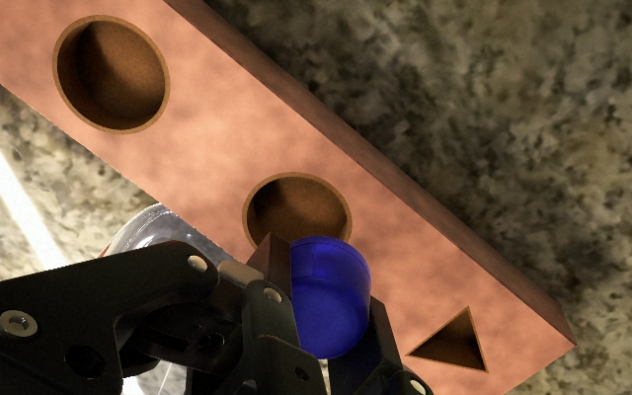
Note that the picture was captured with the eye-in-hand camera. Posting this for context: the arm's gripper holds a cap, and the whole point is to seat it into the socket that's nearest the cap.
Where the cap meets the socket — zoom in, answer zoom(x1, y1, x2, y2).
zoom(200, 85, 510, 395)
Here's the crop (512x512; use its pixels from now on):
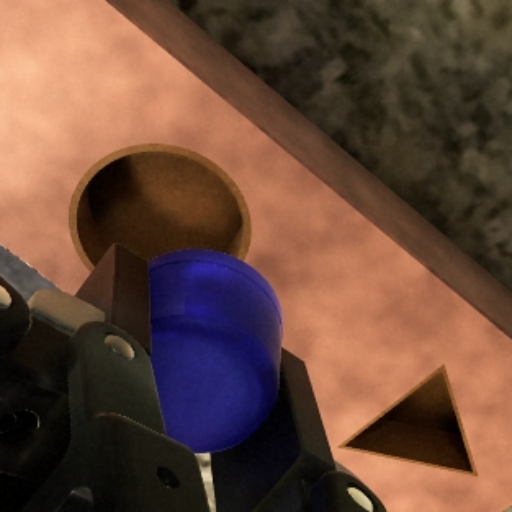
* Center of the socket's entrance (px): (159, 227)
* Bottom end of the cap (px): (199, 318)
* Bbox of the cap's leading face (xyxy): [118, 248, 282, 384]
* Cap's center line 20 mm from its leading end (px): (188, 387)
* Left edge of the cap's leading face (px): (118, 301)
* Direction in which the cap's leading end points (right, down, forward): [0.10, -0.45, 0.89]
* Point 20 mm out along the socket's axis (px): (146, 276)
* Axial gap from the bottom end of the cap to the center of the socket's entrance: 0.0308 m
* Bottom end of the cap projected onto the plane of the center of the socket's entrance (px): (212, 238)
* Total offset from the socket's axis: 0.0118 m
